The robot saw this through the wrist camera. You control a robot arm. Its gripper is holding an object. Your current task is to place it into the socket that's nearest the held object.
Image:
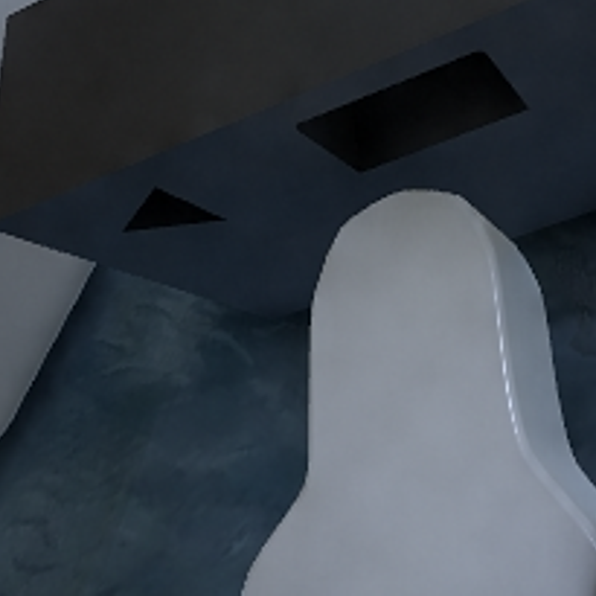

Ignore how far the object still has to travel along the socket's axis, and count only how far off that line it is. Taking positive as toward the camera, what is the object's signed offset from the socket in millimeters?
-7.9 mm
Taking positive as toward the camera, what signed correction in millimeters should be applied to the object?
+7.9 mm
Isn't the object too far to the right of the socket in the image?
No
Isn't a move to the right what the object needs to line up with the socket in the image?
Yes
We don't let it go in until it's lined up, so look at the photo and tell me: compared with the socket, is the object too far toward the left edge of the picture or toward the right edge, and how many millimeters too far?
Toward the left edge, 1.0 mm
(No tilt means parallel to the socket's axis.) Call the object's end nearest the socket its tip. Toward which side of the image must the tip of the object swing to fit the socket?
Left
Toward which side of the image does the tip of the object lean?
Right
